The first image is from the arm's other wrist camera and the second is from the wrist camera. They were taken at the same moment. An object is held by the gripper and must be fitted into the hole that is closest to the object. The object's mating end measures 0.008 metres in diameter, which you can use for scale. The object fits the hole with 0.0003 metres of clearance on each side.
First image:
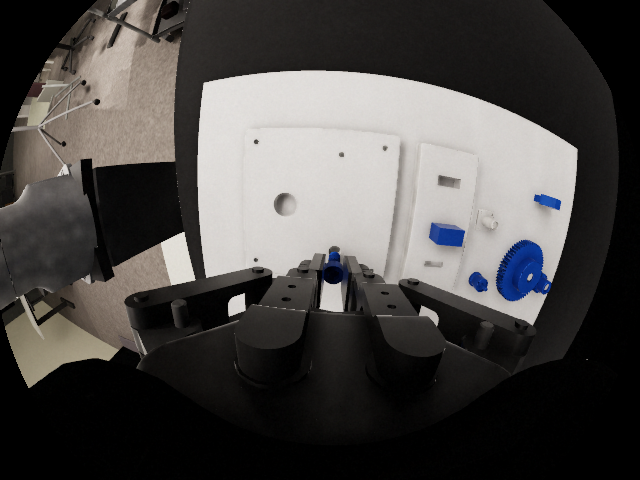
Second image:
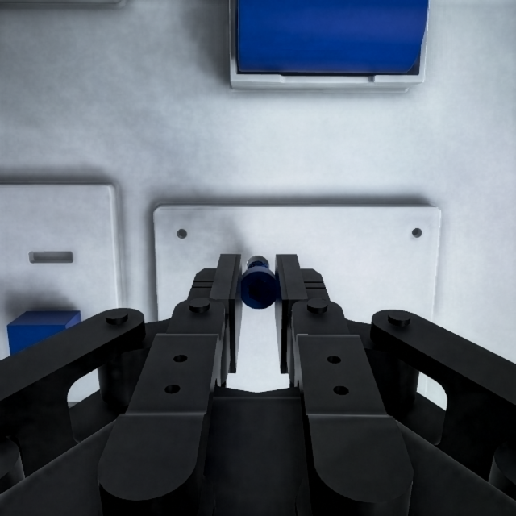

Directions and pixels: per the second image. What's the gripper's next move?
It's lined up and straight, so push it straight in.
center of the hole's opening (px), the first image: [334, 251]
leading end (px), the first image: [334, 256]
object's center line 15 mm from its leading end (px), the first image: [333, 265]
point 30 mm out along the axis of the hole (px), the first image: [333, 268]
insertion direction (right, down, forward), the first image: [0.09, -0.30, 0.95]
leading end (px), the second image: [257, 271]
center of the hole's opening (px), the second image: [257, 267]
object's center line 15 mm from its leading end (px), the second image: [258, 280]
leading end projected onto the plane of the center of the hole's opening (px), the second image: [257, 265]
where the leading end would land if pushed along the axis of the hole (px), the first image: [334, 252]
